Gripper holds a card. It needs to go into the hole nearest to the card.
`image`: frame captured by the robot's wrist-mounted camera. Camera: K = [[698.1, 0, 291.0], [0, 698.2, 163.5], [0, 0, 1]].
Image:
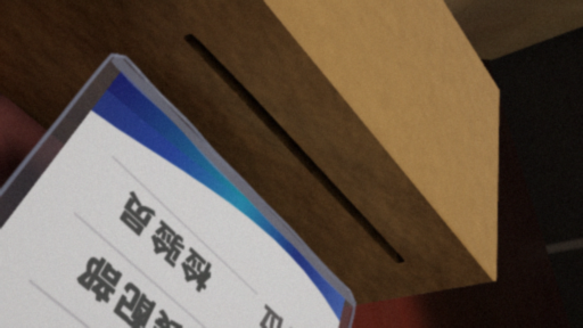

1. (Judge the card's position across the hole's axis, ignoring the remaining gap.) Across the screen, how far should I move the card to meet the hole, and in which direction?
10.3 mm to the right
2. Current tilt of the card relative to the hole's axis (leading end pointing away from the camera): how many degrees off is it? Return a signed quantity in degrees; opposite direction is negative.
8
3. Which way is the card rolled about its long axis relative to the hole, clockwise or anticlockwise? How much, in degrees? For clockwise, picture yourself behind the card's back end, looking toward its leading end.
anticlockwise, 5°
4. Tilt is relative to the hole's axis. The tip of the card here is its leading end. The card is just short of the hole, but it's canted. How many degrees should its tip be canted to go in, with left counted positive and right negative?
+4°
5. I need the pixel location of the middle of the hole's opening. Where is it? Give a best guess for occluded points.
(310,164)
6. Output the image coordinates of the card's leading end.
(249,185)
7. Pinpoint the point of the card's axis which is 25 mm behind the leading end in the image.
(205,286)
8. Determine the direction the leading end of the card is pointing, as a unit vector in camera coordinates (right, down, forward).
[0.24, -0.64, 0.73]
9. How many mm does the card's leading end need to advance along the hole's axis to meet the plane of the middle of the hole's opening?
7.3 mm
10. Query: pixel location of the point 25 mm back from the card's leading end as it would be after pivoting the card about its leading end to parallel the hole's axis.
(213,300)
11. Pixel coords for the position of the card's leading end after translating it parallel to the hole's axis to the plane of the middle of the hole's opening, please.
(257,156)
